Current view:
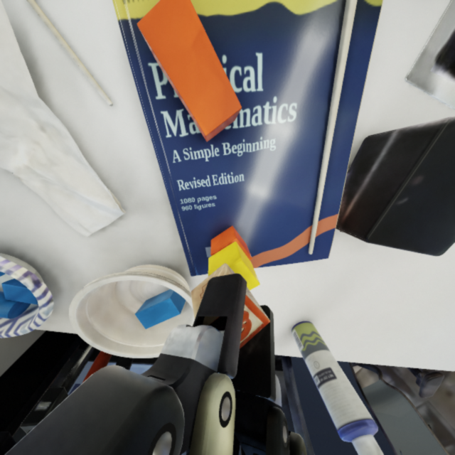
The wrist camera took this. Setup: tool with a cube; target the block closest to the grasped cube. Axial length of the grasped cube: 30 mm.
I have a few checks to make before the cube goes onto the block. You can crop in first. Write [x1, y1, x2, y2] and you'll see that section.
[130, 190, 300, 360]
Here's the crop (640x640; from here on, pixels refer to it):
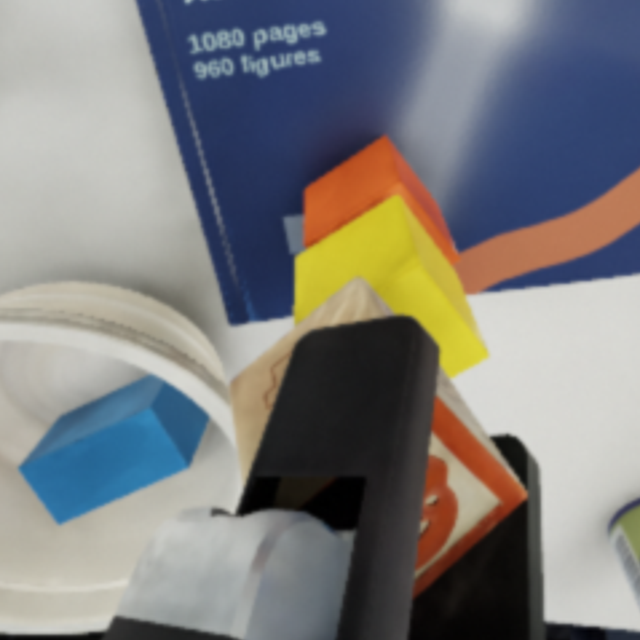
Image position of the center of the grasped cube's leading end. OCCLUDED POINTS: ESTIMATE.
(340, 372)
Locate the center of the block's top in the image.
(394, 351)
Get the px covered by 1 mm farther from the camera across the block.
3.7
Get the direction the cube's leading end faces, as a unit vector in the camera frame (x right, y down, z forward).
[-0.32, -0.29, 0.90]
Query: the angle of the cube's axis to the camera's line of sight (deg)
43 degrees
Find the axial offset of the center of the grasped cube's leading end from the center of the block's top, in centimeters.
0.92 cm
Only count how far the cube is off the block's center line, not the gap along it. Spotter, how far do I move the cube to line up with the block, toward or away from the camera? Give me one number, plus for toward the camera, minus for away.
-5.8 mm
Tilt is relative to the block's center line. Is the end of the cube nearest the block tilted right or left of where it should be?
left
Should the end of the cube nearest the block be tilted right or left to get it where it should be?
right
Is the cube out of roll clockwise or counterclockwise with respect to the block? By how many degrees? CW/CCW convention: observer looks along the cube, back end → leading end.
counterclockwise, 1 degree
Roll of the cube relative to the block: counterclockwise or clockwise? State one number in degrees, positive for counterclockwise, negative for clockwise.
+1
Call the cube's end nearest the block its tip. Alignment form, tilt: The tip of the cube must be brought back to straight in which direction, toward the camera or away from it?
The tip must be brought back 4° toward the camera.
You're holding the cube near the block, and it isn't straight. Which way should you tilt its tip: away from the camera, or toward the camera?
toward
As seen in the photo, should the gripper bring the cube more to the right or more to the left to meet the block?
It should bring it more to the right.
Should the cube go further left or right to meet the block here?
right
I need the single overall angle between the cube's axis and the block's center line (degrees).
14 degrees
